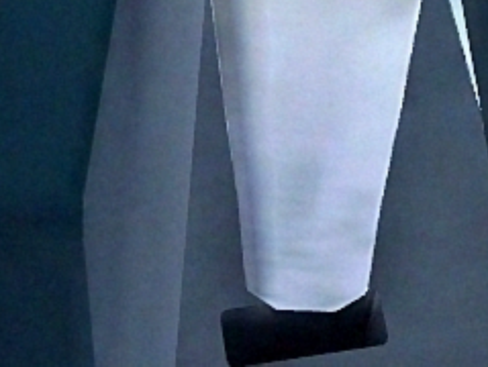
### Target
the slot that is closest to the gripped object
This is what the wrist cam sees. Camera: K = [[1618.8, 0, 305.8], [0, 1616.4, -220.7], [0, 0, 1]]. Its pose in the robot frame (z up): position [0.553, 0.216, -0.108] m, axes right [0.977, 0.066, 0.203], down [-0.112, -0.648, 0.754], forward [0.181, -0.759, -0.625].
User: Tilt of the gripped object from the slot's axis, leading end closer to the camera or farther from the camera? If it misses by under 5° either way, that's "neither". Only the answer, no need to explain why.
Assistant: neither

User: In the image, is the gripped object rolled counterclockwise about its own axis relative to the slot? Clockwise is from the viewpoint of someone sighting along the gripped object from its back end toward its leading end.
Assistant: No

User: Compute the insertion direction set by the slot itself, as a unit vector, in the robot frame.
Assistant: [0.00, -1.00, 0.00]

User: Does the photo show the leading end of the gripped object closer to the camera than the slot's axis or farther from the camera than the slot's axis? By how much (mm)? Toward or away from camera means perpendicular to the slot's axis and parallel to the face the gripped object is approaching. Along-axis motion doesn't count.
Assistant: 1.7 mm closer

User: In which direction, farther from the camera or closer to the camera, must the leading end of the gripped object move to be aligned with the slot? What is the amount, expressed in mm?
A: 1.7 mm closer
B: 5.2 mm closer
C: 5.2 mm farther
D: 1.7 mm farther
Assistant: D

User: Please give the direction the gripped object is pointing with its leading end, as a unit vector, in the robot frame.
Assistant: [0.05, -1.00, 0.03]

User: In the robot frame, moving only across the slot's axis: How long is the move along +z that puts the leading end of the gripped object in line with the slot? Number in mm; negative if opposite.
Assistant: -1.5

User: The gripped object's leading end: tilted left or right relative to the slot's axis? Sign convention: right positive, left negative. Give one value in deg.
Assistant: 3.2

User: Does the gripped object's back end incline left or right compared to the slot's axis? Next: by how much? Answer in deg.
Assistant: 3.2° left

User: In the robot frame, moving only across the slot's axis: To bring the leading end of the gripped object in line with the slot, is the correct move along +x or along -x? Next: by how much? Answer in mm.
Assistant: 0.8 mm +x
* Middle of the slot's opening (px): (304, 327)
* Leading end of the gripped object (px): (306, 296)
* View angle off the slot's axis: 22.1°
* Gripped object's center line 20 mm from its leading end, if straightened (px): (325, 180)
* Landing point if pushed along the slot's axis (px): (298, 345)
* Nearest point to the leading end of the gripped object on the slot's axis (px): (312, 276)
